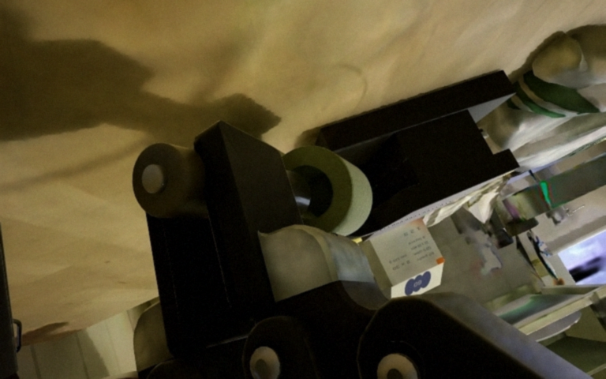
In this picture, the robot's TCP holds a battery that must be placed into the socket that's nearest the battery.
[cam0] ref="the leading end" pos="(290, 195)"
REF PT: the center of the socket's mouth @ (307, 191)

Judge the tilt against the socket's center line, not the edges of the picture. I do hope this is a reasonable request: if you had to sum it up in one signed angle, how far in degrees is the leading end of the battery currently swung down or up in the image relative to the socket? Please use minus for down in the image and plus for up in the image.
+3°

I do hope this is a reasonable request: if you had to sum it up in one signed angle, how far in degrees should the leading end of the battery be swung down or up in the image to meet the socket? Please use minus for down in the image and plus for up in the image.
-3°

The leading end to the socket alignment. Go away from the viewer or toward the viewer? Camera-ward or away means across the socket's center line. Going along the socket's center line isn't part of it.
Toward

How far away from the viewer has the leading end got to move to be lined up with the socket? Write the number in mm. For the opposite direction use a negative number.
-3.1

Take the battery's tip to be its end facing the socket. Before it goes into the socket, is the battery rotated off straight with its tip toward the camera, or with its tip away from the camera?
It's rotated with its tip toward the camera.

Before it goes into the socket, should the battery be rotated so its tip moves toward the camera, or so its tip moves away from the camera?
It should be rotated so its tip moves away from the camera.

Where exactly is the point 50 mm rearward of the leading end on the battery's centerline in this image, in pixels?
(161, 184)

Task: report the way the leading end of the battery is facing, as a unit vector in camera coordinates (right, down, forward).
[0.43, 0.05, 0.90]

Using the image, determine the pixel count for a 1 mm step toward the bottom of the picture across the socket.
3.4

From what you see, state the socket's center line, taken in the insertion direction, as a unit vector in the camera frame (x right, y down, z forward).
[0.36, 0.10, 0.93]

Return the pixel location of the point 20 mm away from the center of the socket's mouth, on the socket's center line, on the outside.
(279, 184)

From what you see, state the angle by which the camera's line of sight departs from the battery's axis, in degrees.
27 degrees

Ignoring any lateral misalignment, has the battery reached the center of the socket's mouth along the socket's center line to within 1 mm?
No

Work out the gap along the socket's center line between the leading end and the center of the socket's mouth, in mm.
4.1 mm

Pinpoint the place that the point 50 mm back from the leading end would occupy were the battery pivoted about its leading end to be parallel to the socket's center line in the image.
(180, 171)

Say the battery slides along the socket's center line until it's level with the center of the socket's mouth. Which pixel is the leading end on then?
(296, 196)
